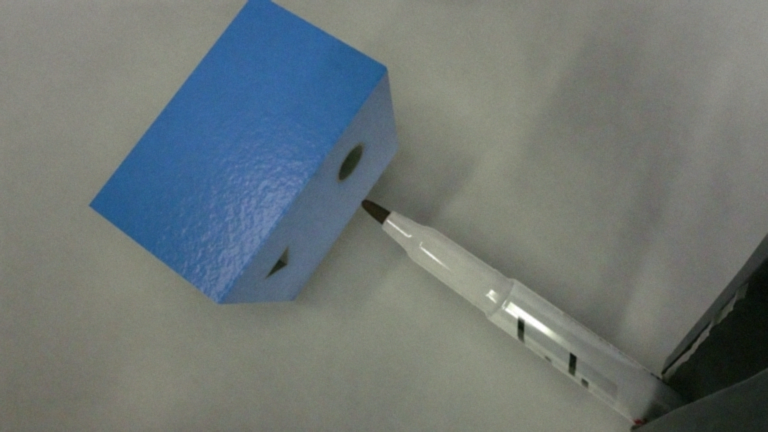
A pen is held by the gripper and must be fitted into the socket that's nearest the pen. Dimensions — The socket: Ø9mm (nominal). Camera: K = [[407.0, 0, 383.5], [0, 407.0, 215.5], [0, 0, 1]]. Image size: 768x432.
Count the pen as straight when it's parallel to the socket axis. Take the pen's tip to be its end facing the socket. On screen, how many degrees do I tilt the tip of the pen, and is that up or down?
2°, down

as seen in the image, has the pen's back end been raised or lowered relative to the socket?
it's been lowered.

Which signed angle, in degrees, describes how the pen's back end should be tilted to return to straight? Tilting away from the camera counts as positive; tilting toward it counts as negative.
-3°

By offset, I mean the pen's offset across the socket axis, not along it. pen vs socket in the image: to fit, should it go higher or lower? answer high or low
high

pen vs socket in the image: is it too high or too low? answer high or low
low
